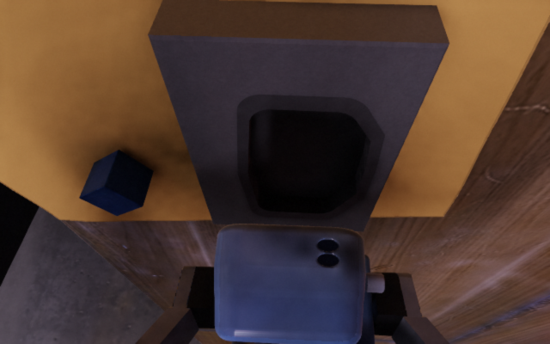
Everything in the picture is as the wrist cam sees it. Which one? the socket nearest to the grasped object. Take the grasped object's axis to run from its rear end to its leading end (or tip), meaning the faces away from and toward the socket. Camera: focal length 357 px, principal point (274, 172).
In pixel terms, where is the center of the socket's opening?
(304, 172)
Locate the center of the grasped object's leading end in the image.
(296, 250)
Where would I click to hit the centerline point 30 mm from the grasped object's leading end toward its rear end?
(294, 334)
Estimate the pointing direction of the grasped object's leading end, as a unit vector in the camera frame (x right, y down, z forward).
[0.04, -0.92, 0.40]
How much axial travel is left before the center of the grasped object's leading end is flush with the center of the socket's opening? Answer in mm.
47.1 mm
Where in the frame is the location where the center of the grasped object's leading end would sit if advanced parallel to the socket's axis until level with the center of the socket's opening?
(298, 154)
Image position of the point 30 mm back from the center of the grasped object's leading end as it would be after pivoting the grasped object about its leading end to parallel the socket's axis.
(293, 333)
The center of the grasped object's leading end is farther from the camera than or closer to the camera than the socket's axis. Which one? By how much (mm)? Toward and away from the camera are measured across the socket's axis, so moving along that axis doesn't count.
Closer, 14.6 mm
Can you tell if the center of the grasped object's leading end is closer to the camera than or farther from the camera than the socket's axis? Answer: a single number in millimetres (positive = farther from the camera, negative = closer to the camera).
-14.6
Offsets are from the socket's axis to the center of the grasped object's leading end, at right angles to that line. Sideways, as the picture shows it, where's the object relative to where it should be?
Too far left
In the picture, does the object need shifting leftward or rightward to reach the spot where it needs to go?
It needs shifting rightward.
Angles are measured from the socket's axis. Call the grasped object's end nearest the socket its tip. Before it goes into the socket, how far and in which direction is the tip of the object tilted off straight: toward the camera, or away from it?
11° toward the camera
